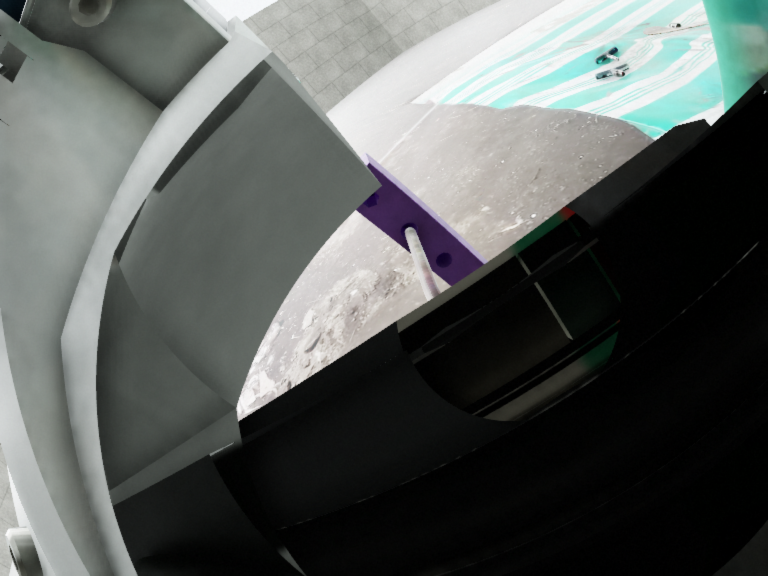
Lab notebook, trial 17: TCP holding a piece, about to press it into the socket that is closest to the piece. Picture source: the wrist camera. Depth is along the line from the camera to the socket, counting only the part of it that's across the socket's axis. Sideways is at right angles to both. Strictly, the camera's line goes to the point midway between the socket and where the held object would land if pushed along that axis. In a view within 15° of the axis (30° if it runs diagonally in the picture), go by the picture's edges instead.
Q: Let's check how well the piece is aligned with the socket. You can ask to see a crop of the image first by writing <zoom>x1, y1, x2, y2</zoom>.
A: <zoom>380, 180, 480, 280</zoom>
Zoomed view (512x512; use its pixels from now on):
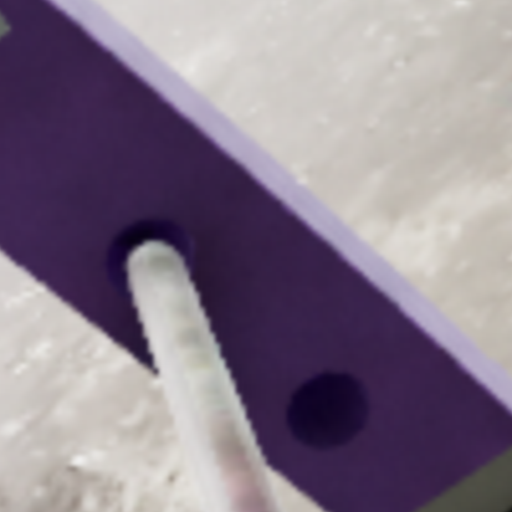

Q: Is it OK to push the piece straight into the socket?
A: No. Swing the piece's tail end 3.1° away from the camera, pivoting on its leading end. Then slide it straight in.
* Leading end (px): (151, 261)
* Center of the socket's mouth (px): (151, 261)
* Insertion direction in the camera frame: [-0.12, -0.53, 0.84]
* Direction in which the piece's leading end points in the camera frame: [-0.09, -0.49, 0.86]
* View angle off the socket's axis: 26.0°
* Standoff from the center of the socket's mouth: 0.1 cm
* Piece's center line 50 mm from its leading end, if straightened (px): (233, 442)
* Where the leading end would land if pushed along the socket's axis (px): (150, 259)
